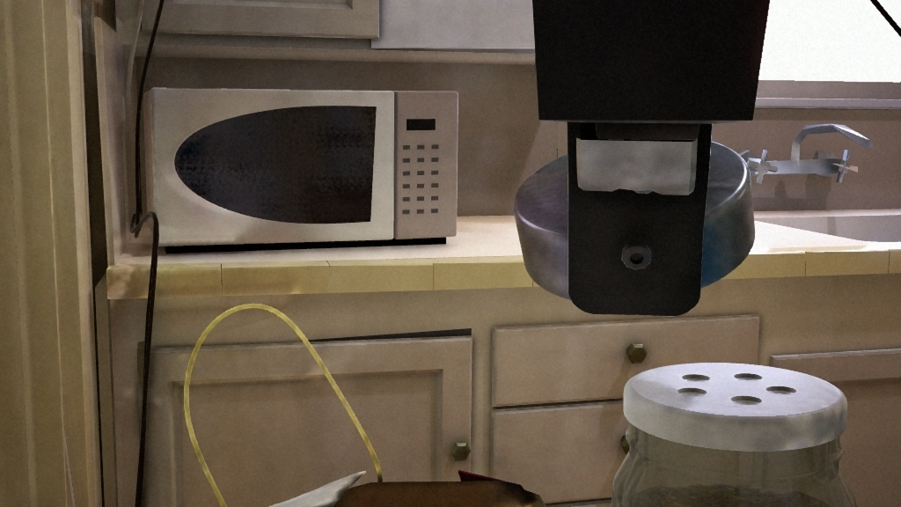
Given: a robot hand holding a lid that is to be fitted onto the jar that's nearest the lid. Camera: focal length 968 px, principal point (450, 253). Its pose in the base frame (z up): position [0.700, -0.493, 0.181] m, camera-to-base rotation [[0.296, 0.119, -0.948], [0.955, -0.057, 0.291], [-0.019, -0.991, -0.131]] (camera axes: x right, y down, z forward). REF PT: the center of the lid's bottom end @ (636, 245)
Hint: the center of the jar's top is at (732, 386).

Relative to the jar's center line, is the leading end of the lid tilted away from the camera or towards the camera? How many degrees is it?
away, 21.9°
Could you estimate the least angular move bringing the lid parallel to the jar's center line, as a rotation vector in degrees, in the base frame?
[-17, -15, 0]
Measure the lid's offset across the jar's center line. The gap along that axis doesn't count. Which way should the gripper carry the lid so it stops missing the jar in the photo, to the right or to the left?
It should carry it to the right.
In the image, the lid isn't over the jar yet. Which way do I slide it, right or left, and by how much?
Right, 17.8 mm
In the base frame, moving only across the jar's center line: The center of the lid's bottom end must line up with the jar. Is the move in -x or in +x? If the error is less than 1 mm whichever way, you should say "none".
+x
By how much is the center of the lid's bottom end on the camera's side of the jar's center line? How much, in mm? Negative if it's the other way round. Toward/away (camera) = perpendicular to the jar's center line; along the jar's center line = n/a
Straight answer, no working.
-15.2
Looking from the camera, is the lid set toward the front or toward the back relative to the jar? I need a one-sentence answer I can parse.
It is set toward the back.
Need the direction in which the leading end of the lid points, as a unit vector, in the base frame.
[-0.26, 0.29, -0.92]
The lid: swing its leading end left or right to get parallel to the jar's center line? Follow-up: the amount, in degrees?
left, 6.5°
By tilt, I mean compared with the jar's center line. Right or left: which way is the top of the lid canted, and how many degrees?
Left, 6.5 degrees
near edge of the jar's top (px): (738, 418)
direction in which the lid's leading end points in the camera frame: [0.21, 0.87, 0.45]
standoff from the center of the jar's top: 23.5 mm
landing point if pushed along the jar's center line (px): (636, 362)
